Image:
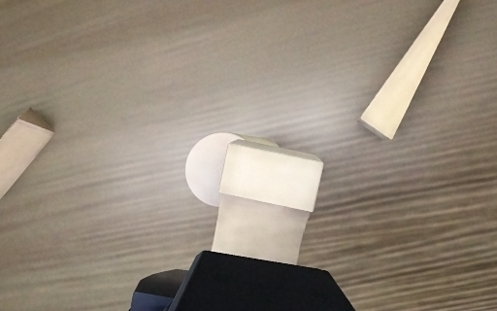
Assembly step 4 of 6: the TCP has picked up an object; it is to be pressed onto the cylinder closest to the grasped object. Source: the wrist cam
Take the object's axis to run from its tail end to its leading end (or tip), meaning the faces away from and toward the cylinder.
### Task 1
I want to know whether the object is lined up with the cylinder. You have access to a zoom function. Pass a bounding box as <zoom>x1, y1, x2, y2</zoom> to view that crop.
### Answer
<zoom>130, 31, 410, 311</zoom>
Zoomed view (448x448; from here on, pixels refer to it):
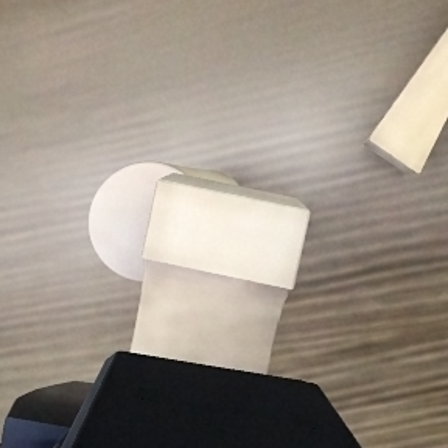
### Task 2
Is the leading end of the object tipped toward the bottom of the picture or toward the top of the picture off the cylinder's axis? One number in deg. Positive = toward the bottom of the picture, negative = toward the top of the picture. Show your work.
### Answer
Leading end at (206, 317)
20 mm back along its center line: (202, 342)
If it were straight, that would be at (190, 337)
The difference has a component of 4.4 px toward the bottom of the picture
At about 4.99 px/mm, that's 4.4 / 4.99 = 0.9 mm
Its tail end leans asin(0.9 / 20) = 3° that way, so its leading end points toward the top of the picture
Final answer: -3
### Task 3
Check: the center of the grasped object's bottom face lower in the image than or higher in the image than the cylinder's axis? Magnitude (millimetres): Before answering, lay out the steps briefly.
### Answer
Leading end at (206, 317), cylinder at (146, 222)
Gap along the axis ≈ 5.6 mm
Pushed straight on, it lands at (210, 312)
Its miss has a component of 88.4 px toward the bottom of the picture
Scale that way ≈ 4.17 px/mm
Offset = 88.4 / 4.17 = 21.2 mm
Final answer: 21.2 mm lower
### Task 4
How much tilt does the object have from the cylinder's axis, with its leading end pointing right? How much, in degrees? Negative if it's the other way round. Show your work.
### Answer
Leading end at (206, 317)
20 mm back along its center line: (202, 342)
If it were straight, that would be at (190, 337)
The difference has a component of 12.1 px right
At about 4.95 px/mm, that's 12.1 / 4.95 = 2.4 mm
Its tail end leans asin(2.4 / 20) = 7° that way, so its leading end points left
Final answer: -7
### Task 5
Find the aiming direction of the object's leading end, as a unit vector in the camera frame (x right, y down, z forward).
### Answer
[0.07, -0.07, 1.00]
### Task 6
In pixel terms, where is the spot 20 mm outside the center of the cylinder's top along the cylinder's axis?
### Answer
(122, 228)
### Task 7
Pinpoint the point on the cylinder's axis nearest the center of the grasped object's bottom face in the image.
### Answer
(140, 223)
